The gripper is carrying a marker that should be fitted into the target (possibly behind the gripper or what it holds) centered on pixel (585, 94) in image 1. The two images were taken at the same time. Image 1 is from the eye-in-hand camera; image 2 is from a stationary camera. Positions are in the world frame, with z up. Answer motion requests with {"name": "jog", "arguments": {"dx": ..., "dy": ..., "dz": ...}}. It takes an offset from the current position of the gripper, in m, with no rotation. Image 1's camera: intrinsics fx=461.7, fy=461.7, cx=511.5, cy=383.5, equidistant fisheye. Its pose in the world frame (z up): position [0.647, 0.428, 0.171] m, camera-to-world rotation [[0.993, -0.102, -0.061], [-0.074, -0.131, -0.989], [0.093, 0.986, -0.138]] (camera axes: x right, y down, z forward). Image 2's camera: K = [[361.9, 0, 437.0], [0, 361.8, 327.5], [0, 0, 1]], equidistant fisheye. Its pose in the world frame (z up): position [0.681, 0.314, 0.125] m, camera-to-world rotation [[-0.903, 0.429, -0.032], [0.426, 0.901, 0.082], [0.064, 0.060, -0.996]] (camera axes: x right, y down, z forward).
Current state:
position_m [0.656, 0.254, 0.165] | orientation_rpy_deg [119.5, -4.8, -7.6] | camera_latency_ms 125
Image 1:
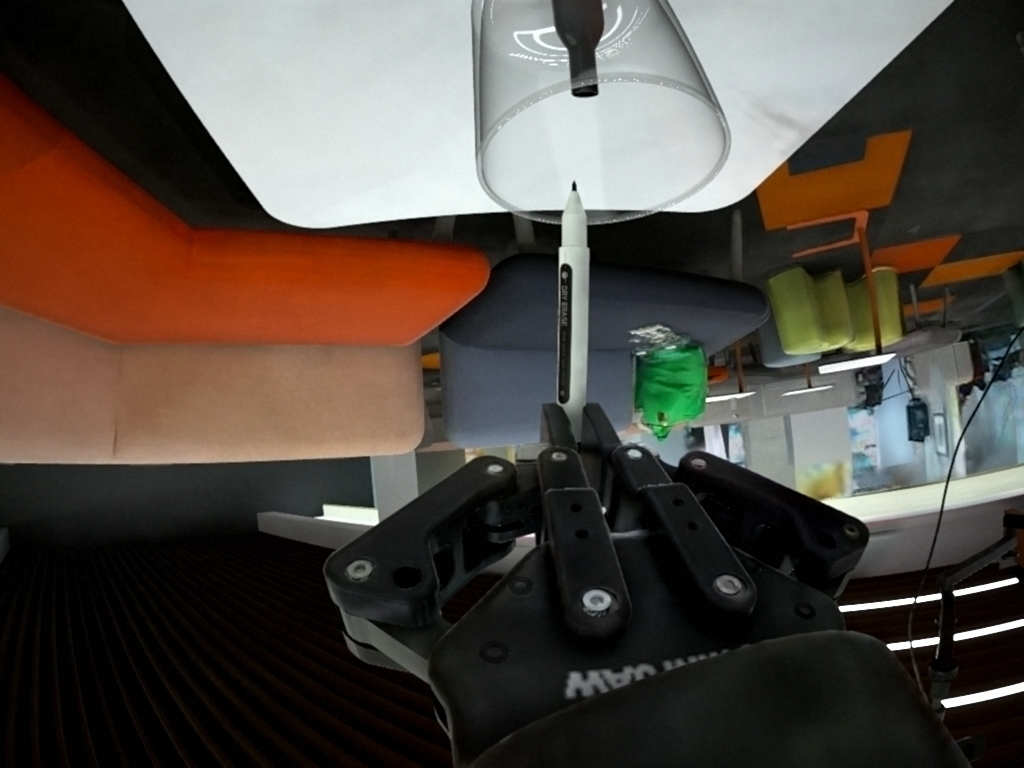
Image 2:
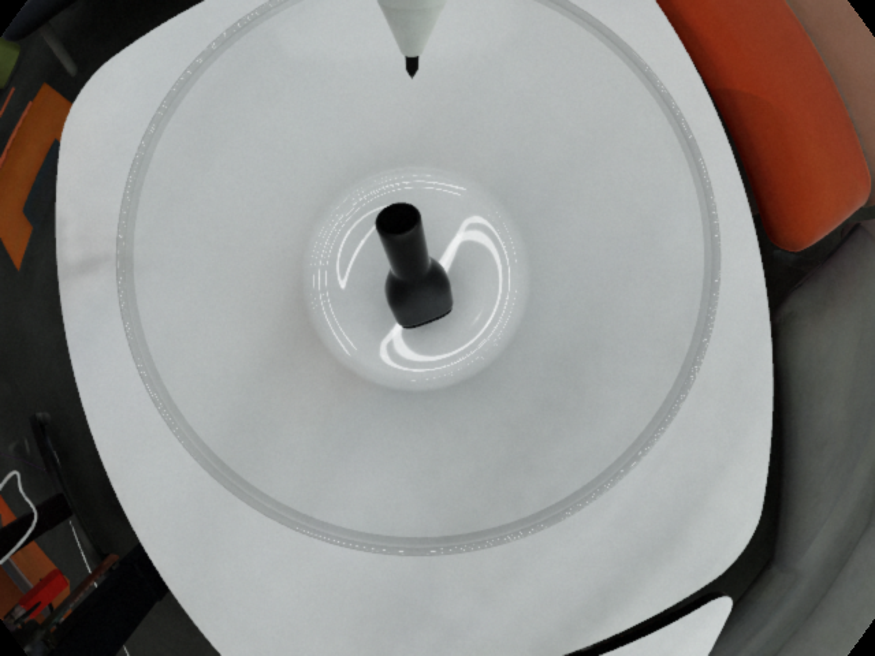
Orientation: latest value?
[119.5, -4.8, -7.6]
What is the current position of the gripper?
[0.656, 0.254, 0.165]
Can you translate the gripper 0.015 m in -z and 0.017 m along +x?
{"name": "jog", "arguments": {"dx": 0.017, "dy": 0.000, "dz": -0.015}}
